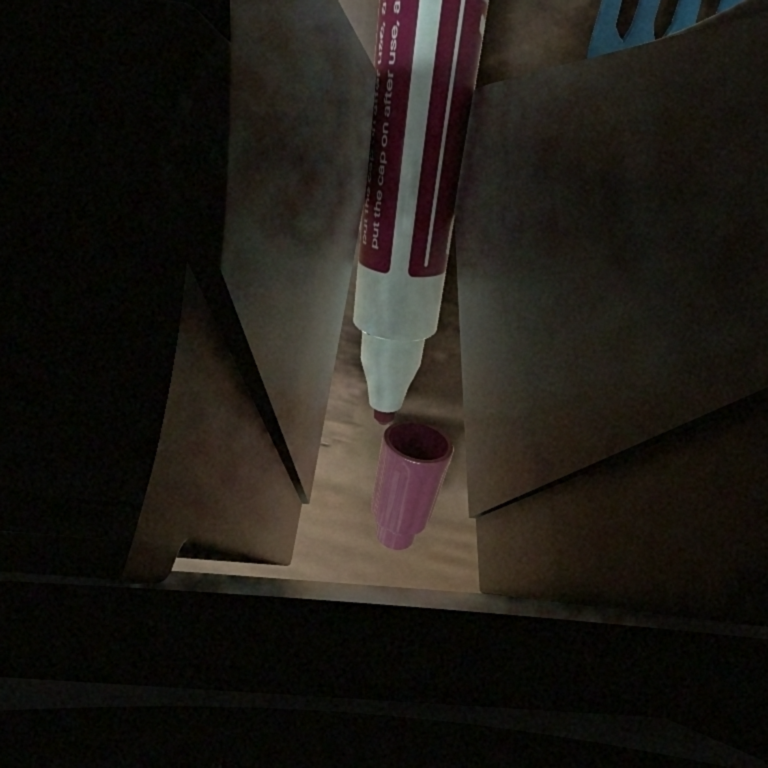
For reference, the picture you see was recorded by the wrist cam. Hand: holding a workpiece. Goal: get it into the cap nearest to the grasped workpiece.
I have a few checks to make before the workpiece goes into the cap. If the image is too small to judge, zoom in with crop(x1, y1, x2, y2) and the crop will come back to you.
crop(230, 270, 480, 520)
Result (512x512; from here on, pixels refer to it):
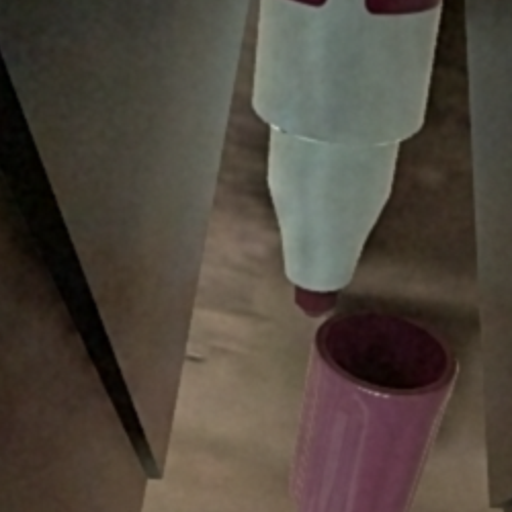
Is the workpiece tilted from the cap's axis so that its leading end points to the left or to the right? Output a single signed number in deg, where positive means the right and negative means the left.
4
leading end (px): (313, 311)
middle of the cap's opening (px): (386, 349)
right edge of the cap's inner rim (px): (447, 364)
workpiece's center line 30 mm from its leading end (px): (344, 56)
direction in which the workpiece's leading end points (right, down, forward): [-0.10, 0.87, 0.48]
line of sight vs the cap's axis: 56 deg
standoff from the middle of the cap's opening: 3.5 mm
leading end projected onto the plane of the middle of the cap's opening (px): (308, 337)
